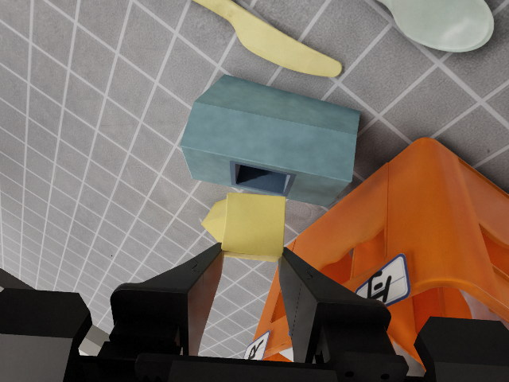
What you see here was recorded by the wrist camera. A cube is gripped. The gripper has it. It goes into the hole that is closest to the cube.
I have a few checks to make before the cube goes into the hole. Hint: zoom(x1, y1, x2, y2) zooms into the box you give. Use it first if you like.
zoom(180, 120, 370, 310)
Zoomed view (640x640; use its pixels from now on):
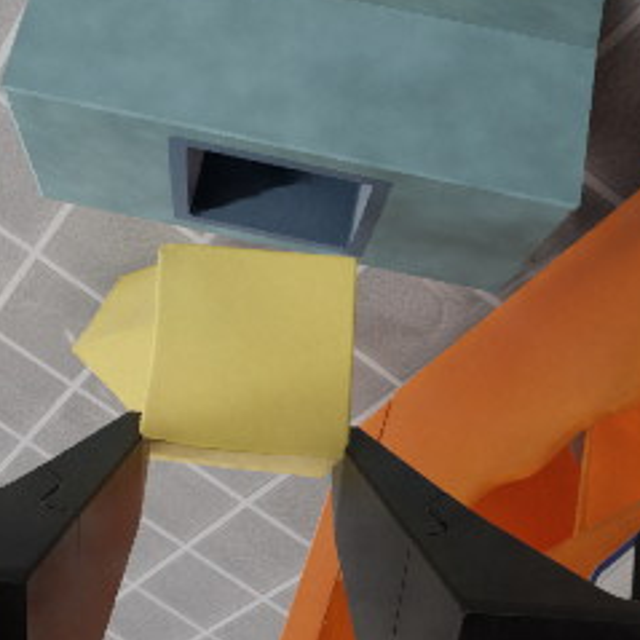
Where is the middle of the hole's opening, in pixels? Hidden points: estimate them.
[273, 201]
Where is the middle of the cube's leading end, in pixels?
[252, 278]
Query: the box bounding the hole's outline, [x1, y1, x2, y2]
[185, 145, 373, 249]
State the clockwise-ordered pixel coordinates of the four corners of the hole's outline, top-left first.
[185, 145], [373, 185], [348, 249], [187, 215]
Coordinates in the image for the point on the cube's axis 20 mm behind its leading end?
[245, 381]
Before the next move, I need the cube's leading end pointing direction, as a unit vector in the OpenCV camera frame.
[0.06, -0.94, 0.35]
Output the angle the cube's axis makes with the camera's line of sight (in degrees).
72°
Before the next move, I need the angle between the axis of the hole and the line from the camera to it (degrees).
68°
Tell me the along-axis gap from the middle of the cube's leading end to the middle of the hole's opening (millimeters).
20.2 mm
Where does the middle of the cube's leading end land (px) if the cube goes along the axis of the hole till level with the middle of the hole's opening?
[273, 182]
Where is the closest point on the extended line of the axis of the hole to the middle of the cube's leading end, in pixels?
[253, 293]
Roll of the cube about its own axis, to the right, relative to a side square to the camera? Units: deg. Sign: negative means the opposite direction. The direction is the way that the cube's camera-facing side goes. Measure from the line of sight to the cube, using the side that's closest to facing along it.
3
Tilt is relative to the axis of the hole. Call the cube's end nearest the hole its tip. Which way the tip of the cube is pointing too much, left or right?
It points too much to the left.
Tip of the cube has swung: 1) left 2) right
1
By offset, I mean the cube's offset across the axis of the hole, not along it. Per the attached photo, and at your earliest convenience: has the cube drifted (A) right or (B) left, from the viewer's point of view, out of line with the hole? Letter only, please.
B
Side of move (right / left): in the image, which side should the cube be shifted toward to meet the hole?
Right
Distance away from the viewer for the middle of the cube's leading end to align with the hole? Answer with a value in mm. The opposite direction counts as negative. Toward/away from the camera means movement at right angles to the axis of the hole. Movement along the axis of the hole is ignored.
9.5
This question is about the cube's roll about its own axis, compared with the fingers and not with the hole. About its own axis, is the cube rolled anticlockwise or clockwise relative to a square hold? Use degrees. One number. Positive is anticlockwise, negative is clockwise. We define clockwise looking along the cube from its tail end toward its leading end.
-2
